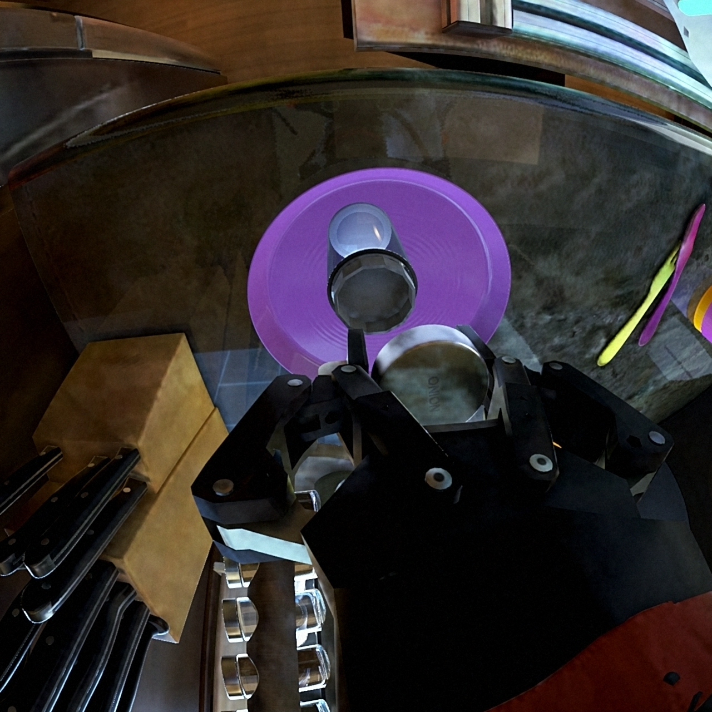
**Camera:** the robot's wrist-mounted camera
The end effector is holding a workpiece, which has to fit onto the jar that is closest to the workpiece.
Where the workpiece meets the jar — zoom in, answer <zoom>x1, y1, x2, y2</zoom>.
<zoom>300, 190, 560, 450</zoom>
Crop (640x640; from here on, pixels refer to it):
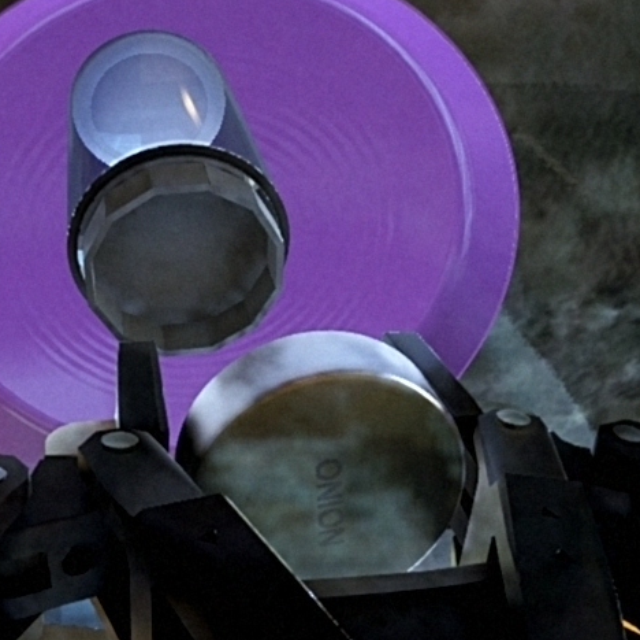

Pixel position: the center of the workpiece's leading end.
(310, 455)

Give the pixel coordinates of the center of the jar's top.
(185, 275)

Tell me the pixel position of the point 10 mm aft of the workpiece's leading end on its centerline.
(325, 492)

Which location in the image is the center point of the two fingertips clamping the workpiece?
(265, 379)

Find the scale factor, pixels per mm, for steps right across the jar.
5.5

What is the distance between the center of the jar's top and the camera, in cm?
16.1 cm

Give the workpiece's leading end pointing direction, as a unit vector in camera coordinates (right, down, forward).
[-0.06, -0.50, 0.87]

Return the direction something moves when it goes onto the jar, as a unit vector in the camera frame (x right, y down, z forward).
[-0.06, -0.65, 0.76]

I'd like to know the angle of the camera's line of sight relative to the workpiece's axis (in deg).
36°

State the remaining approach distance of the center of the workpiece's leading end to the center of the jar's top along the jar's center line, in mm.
38.4 mm

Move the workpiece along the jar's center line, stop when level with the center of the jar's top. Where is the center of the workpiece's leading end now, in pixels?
(267, 316)

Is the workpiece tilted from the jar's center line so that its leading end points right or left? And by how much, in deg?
left, 3°

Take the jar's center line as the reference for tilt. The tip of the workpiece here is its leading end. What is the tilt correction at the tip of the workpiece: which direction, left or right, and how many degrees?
Right, 3°

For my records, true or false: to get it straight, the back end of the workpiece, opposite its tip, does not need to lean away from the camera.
False

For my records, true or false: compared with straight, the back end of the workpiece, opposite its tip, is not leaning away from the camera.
True

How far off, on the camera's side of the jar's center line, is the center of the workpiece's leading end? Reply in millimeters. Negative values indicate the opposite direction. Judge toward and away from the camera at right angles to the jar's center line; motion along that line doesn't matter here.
-13.8
